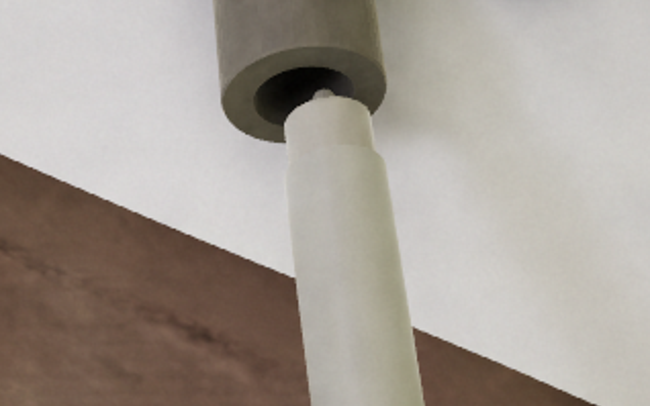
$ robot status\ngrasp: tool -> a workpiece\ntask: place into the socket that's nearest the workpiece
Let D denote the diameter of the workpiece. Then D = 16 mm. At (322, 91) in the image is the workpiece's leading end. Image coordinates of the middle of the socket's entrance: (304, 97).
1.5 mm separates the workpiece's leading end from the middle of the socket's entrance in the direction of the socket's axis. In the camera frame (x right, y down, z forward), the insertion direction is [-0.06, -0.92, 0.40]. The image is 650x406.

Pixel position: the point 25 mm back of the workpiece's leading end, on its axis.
(341, 223)
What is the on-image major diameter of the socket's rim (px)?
103
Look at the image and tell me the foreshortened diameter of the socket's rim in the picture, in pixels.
59
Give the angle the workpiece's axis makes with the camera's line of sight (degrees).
52.5
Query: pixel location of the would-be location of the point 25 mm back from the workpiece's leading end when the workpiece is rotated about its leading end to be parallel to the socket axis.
(339, 226)
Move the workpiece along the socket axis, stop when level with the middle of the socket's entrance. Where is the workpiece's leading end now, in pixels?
(322, 83)
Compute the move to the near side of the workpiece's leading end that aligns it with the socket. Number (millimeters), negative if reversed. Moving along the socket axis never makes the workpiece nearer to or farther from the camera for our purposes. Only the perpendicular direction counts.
-3.2
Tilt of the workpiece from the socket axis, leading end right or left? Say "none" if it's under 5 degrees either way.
none
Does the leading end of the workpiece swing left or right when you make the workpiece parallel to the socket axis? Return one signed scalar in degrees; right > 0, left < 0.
0.7
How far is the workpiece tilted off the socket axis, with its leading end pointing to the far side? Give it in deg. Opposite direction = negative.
2.3
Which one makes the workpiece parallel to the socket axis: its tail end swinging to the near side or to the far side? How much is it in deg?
2.3 degrees to the far side
